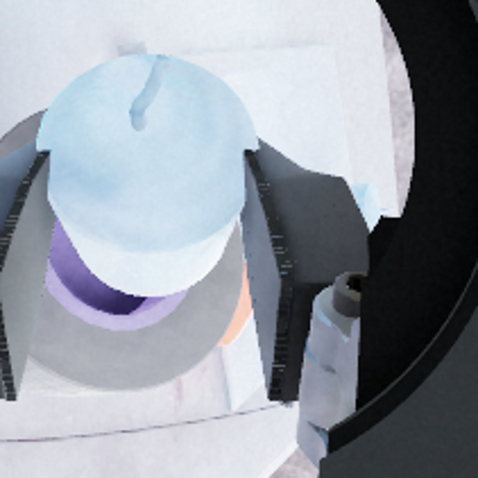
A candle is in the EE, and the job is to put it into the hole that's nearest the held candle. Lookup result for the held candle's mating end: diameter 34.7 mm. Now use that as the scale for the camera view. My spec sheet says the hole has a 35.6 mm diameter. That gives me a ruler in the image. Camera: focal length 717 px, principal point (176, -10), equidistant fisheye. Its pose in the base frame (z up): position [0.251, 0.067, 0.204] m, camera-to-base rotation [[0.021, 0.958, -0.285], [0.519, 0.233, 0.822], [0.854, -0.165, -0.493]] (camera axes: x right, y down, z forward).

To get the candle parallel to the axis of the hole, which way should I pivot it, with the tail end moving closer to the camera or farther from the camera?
farther
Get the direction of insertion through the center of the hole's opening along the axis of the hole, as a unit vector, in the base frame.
[0.27, 0.45, -0.85]
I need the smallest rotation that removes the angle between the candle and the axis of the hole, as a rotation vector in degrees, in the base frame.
[-26, 11, -3]
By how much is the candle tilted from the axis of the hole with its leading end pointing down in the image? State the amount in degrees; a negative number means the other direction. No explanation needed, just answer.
18
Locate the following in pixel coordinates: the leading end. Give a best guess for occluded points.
(150, 225)
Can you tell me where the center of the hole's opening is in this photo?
(117, 240)
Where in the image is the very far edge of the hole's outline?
(173, 210)
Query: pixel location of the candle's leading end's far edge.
(209, 183)
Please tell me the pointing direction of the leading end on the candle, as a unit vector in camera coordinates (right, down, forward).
[-0.02, 0.62, 0.78]
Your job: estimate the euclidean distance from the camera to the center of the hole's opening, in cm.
17.0 cm
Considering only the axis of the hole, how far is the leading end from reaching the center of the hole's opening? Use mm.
13.6 mm
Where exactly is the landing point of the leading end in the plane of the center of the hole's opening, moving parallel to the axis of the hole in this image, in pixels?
(124, 239)
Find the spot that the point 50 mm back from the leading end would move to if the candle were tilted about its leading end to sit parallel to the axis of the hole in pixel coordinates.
(289, 148)
